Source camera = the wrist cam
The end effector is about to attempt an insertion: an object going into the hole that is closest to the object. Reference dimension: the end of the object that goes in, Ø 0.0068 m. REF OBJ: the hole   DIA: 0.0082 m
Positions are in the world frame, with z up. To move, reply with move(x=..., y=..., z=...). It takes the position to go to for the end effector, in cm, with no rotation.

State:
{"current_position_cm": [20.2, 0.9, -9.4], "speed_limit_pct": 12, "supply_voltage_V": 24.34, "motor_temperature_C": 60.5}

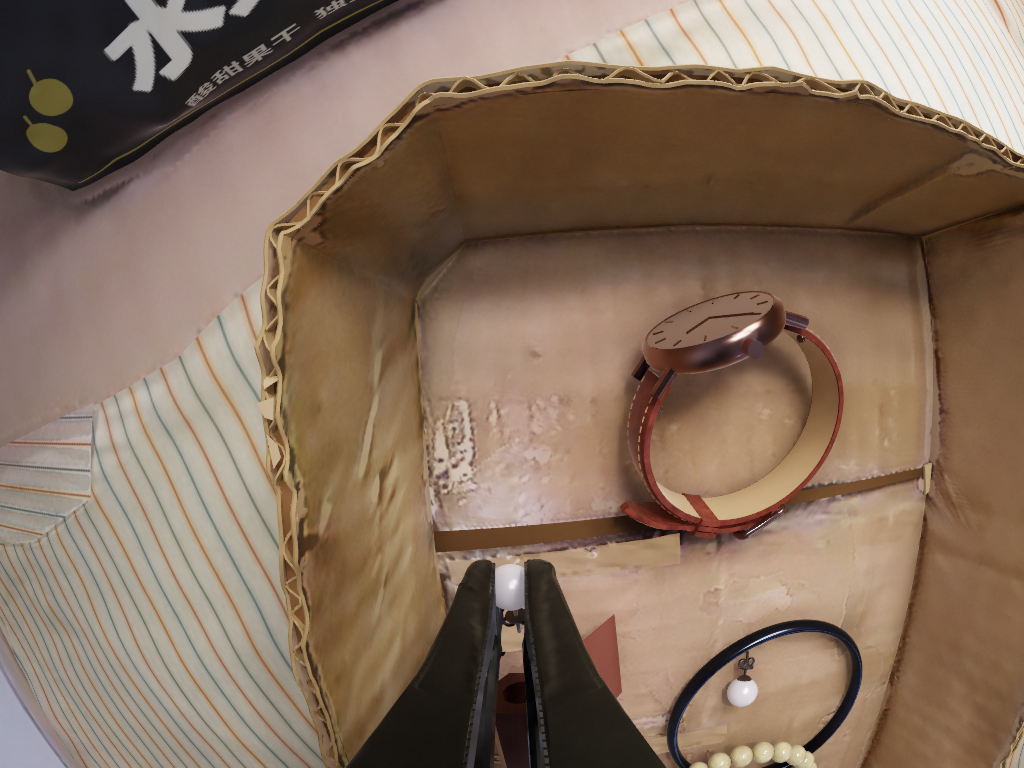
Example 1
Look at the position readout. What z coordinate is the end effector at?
-9.4

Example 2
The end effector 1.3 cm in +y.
move(x=20.2, y=2.2, z=-9.4)
